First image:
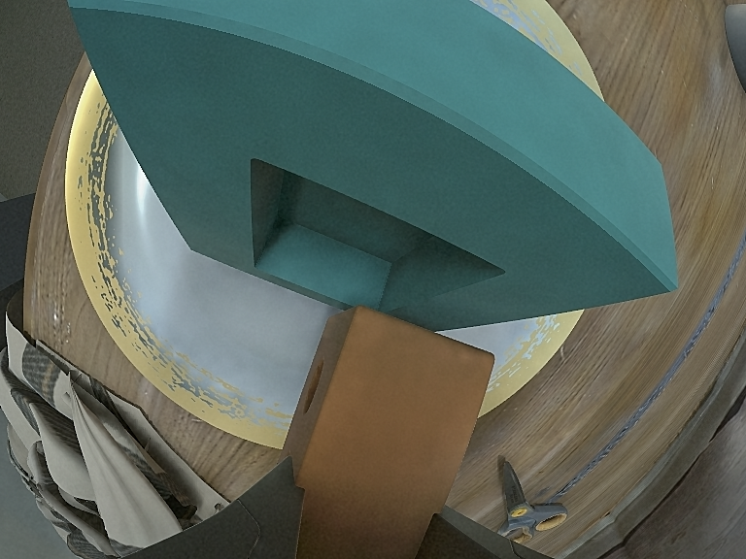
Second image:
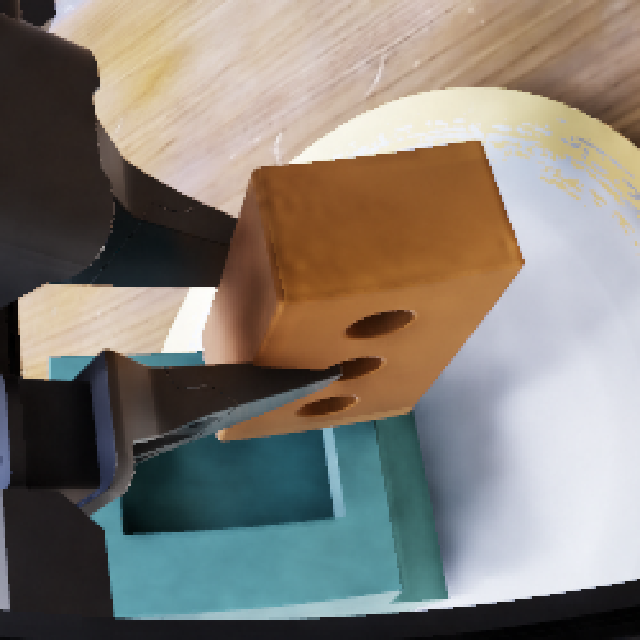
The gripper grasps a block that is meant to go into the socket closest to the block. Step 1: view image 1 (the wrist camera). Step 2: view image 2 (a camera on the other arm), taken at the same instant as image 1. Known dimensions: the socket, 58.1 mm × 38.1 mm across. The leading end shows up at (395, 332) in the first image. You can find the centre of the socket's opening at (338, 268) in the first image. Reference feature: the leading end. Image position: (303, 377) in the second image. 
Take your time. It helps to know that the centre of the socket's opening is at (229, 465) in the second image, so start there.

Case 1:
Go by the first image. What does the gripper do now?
Swing the block's tail end 4 degrees to the near side, pivoting on its leading end. Turn it 4 degrees clockwise, as seen from its tail end. Move the block 17 mm left and 28 mm to the near side. Then push it straight in.
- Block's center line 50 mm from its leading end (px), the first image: (338, 492)
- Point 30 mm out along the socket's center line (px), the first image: (291, 411)
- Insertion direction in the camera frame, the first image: [0.29, -0.91, 0.30]
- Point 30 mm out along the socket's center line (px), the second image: (236, 434)
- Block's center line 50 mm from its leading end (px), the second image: (341, 309)
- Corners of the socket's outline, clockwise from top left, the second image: (117, 410), (327, 395), (345, 516), (122, 535)
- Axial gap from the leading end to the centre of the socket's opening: 4 mm
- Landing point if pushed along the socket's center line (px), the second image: (302, 382)
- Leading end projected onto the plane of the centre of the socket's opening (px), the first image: (399, 318)
